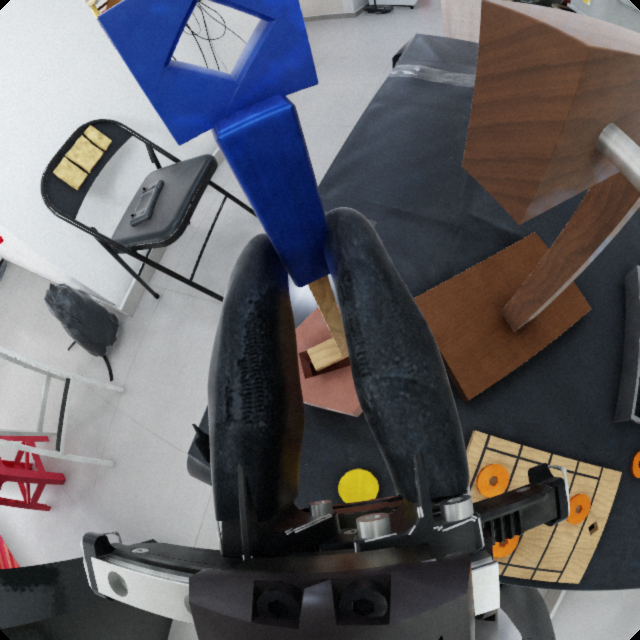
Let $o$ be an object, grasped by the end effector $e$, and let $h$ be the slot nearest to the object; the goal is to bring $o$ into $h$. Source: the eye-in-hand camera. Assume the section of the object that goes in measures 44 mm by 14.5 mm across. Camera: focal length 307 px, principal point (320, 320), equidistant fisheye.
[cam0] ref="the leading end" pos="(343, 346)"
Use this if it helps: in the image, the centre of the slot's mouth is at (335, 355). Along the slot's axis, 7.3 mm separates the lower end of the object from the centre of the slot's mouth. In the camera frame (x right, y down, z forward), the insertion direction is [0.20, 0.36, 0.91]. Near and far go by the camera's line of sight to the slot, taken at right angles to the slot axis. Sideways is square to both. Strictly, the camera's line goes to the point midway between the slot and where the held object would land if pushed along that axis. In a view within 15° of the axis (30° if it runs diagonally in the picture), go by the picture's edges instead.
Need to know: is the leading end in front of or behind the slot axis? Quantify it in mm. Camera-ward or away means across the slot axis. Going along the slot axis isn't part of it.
0.6 mm behind
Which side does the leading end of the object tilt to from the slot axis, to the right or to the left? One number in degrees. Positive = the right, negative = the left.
-1
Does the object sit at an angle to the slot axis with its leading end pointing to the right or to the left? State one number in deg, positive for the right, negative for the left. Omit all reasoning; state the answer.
-1
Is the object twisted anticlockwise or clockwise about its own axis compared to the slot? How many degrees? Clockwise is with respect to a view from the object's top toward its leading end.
9° anticlockwise
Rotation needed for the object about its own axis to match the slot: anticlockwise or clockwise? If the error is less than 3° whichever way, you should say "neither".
Clockwise
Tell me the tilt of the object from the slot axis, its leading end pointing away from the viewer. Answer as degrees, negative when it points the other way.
1
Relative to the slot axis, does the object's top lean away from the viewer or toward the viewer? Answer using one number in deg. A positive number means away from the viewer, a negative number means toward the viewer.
-1
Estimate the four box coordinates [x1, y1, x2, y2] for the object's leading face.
[308, 322, 378, 371]
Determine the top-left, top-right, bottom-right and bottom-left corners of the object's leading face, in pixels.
(308, 351), (368, 322), (378, 341), (316, 371)
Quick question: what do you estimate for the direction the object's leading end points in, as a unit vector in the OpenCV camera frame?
[0.17, 0.34, 0.92]
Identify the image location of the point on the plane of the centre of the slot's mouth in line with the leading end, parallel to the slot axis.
(344, 349)
